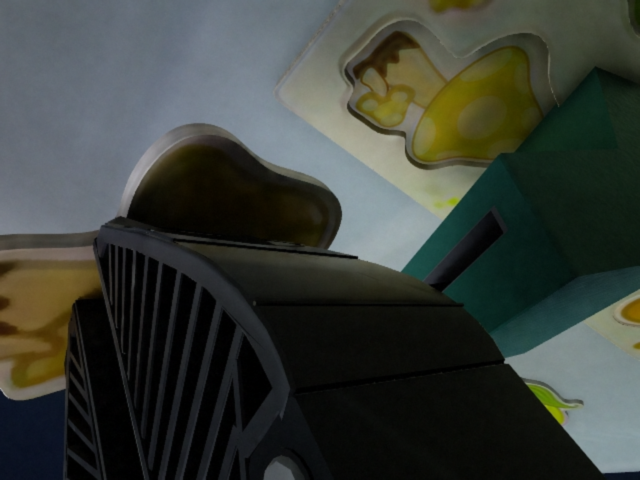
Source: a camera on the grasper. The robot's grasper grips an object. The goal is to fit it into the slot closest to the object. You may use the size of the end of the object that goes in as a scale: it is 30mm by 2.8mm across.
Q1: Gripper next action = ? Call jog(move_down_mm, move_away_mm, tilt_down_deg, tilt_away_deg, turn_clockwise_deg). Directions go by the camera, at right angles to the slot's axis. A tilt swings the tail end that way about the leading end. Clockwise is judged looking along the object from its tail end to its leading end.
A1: jog(13.0, 2.8, -15, 0, 12)
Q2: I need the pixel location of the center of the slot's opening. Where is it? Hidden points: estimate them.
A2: (455, 263)
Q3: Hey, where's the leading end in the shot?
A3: (338, 214)
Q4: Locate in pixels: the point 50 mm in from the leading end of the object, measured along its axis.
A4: (67, 319)
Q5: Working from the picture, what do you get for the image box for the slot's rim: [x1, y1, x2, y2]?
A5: [418, 209, 503, 305]
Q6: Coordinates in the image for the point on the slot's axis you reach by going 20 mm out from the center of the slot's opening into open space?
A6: (376, 274)
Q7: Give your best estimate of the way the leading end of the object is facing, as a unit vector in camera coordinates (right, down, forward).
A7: [0.86, -0.35, 0.37]
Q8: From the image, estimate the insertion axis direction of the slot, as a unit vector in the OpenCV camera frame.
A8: [0.92, -0.10, 0.37]
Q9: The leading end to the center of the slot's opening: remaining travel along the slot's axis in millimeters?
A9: 28.4 mm
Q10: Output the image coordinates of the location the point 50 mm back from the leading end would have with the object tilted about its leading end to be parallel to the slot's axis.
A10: (47, 239)
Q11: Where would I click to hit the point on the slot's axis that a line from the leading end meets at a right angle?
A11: (340, 279)
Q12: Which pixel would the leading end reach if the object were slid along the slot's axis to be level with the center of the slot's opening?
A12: (456, 204)
